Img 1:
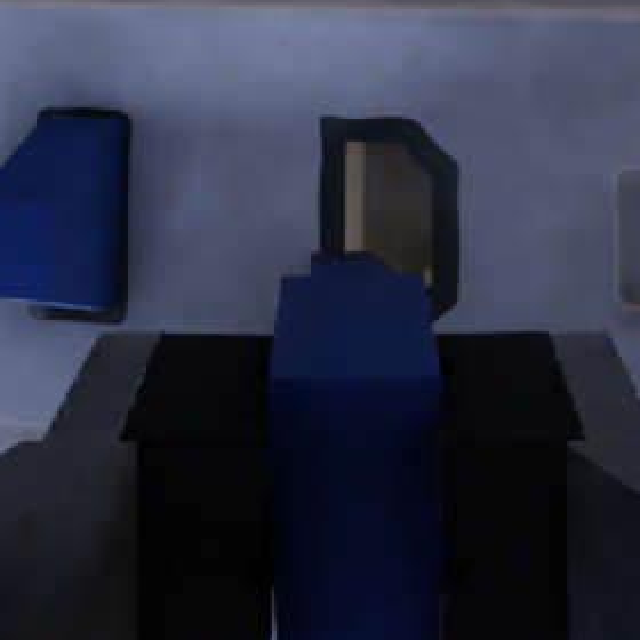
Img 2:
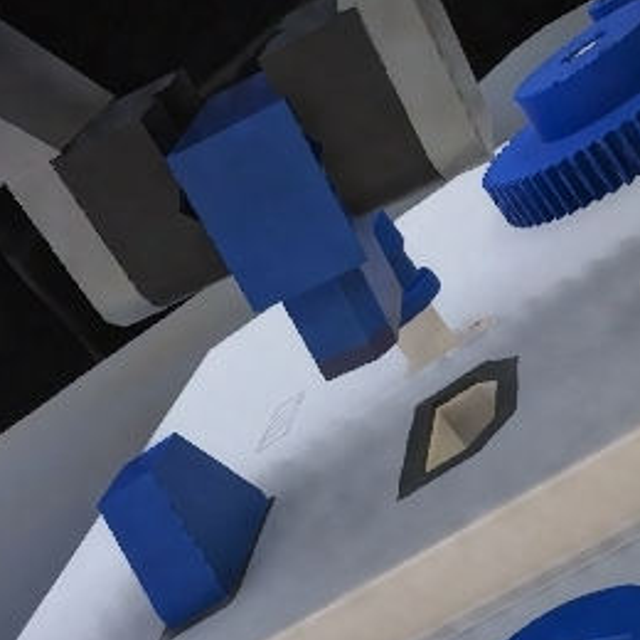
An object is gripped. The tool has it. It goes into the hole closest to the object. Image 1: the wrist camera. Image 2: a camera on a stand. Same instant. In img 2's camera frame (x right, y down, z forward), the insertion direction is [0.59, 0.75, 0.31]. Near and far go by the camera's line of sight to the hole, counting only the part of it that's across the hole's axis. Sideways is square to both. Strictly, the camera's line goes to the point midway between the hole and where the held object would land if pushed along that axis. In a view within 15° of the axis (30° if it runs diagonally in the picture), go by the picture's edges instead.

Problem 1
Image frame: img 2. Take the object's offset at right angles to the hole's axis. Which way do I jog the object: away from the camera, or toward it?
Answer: away

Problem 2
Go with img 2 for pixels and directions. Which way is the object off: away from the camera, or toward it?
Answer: toward

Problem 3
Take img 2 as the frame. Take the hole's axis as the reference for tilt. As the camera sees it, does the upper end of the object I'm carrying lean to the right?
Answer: Yes

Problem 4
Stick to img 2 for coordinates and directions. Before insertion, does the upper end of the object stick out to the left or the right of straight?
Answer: right

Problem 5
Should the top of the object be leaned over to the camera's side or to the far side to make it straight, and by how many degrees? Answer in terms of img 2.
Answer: To the far side, 9 degrees.

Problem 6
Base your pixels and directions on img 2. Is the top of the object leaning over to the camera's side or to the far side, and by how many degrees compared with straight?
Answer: To the camera's side, 9 degrees.
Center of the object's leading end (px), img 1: (355,338)
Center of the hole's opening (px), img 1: (387,227)
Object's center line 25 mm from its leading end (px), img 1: (355,512)
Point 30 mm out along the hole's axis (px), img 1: (327,328)
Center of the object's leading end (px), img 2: (367,330)
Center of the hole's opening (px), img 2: (460,416)
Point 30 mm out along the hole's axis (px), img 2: (298,206)
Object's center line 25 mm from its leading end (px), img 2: (249,116)
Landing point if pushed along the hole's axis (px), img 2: (454,442)
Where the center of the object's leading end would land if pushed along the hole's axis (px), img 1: (384,282)
